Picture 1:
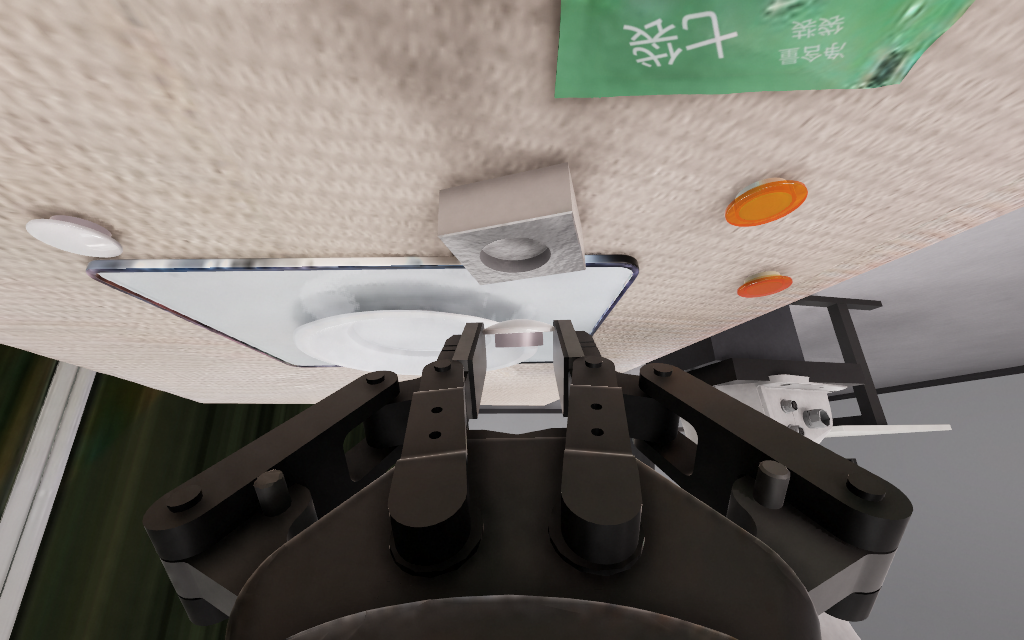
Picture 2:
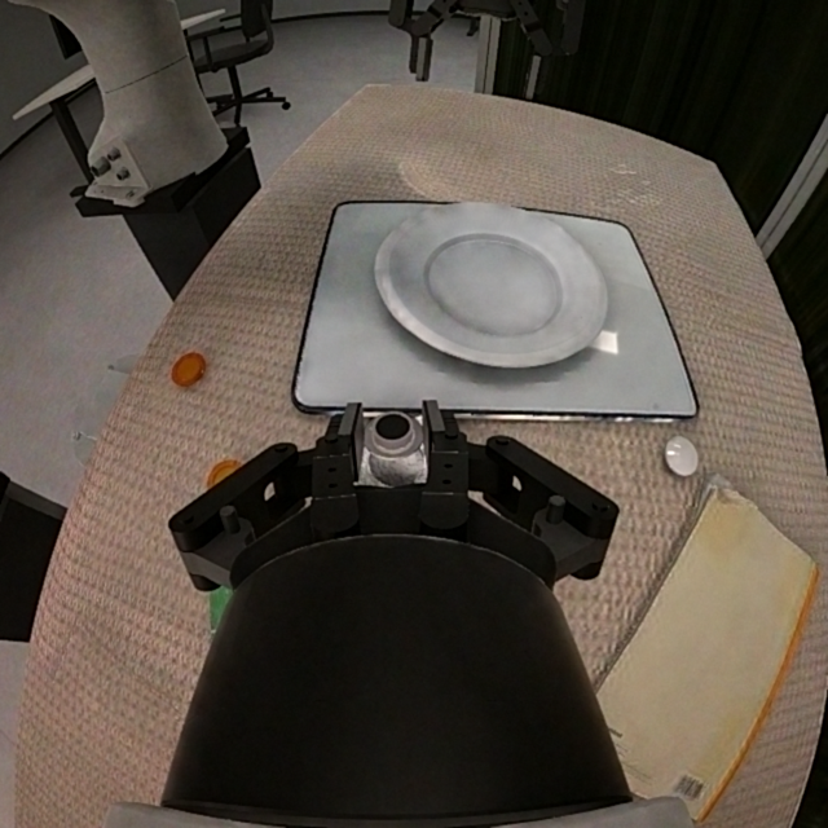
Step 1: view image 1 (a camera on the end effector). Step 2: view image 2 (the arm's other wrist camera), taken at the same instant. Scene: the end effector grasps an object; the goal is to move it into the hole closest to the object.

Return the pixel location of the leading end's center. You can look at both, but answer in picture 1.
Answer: (518, 319)
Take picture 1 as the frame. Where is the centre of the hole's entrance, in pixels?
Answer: (515, 256)
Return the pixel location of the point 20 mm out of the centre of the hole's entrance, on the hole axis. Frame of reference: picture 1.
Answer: (516, 299)
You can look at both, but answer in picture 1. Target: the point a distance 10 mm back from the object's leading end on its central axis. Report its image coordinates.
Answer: (519, 344)
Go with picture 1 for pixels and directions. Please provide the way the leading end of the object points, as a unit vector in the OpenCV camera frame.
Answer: [-0.05, -1.00, 0.04]
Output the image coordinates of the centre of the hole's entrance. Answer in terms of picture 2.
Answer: (396, 460)
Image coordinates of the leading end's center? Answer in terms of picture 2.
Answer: (393, 441)
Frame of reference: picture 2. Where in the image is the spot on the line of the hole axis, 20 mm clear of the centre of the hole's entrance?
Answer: (395, 446)
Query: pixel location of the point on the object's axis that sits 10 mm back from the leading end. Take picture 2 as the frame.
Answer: (392, 427)
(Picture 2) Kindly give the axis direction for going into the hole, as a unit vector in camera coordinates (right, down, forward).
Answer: [-0.01, 0.45, 0.89]
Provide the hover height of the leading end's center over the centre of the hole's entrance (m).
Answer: 0.029 m
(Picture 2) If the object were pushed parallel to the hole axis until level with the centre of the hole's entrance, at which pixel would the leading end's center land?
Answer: (395, 461)
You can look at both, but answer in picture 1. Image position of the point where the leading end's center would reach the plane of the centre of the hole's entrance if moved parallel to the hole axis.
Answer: (516, 255)
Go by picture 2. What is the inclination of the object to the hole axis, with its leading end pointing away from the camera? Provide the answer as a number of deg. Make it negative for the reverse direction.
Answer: -17
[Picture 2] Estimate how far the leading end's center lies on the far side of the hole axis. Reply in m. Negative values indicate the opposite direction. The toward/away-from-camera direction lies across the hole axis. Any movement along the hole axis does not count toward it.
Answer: -0.001
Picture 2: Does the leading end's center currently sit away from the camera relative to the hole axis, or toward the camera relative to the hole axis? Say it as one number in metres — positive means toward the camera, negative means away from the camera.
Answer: 0.001
